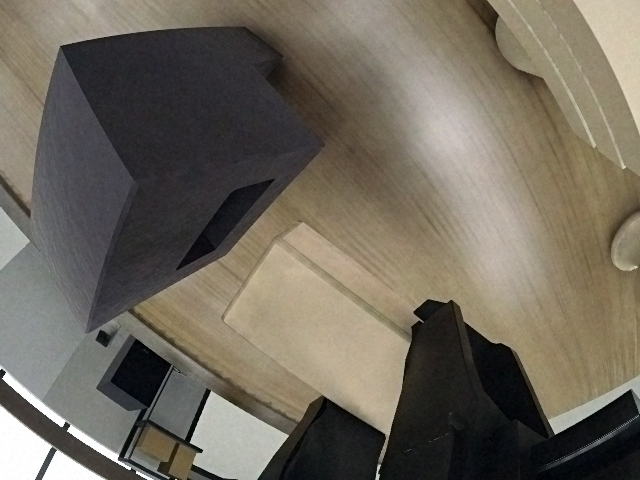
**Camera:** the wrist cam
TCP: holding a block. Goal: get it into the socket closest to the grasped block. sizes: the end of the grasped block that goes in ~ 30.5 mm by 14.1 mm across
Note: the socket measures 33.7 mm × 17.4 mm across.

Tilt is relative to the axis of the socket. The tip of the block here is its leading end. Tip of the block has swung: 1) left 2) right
1
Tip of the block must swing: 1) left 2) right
2
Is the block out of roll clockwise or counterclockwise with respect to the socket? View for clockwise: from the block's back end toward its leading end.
clockwise
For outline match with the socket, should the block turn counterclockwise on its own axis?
yes
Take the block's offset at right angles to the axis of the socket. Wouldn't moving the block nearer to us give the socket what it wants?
No
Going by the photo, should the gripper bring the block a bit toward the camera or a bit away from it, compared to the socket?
A bit away from the camera, 2.7 mm.
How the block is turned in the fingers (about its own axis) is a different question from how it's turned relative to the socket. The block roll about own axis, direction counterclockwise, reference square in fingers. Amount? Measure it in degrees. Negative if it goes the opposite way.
-6
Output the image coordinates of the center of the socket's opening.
(222, 226)
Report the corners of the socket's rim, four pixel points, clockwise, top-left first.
(232, 190), (276, 177), (215, 250), (174, 271)
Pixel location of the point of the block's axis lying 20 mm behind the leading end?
(319, 319)
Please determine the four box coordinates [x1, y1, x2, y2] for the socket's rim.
[174, 177, 276, 271]
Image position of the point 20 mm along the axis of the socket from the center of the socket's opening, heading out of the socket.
(270, 287)
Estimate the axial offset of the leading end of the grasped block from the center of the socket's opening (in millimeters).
14.2
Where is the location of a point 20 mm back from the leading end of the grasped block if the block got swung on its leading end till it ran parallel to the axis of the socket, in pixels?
(307, 332)
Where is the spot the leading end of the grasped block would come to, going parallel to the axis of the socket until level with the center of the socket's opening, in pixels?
(219, 224)
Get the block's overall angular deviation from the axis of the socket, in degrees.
13
